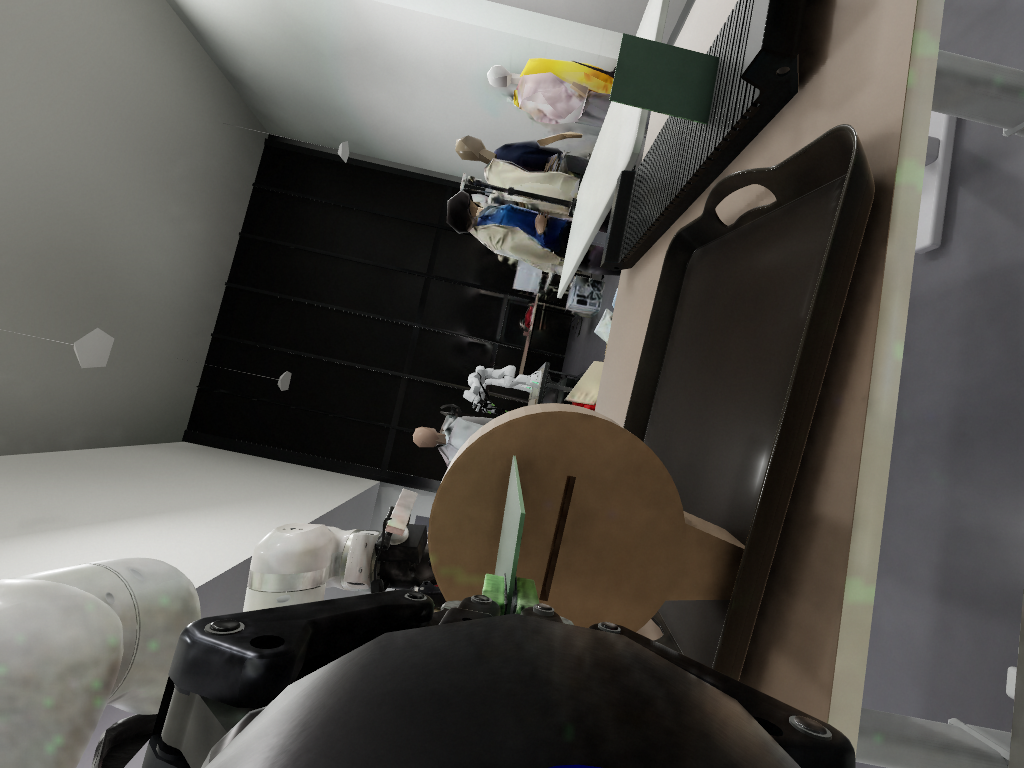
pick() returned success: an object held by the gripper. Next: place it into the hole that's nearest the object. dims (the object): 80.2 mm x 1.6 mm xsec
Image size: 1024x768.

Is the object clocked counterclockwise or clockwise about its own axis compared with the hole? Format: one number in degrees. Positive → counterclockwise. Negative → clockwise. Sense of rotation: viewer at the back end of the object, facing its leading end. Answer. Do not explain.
+3.0

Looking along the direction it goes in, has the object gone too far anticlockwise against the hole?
Yes

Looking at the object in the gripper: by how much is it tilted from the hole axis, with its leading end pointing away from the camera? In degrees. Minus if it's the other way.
+5.6

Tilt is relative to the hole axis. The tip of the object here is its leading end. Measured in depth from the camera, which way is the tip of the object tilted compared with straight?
Away from the camera

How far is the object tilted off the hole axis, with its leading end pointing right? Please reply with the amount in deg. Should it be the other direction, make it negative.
-1.0

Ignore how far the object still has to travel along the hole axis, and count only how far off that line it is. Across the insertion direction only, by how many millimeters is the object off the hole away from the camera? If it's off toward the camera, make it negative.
-22 mm

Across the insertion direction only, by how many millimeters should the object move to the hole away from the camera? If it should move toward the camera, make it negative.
+22 mm

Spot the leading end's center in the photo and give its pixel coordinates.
(504, 520)

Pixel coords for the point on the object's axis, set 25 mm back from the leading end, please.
(504, 535)

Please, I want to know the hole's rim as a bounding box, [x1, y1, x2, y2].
[539, 475, 576, 601]

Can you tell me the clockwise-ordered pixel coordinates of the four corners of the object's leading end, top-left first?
(513, 455), (515, 455), (495, 586), (492, 586)

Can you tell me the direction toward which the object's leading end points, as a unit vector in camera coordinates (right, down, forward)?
[-0.02, 0.01, 1.00]

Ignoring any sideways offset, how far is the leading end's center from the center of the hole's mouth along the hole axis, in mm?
12 mm

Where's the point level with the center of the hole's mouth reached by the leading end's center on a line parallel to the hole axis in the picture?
(504, 513)

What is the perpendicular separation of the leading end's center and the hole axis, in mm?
38 mm

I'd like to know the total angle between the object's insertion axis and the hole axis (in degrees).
5.7°
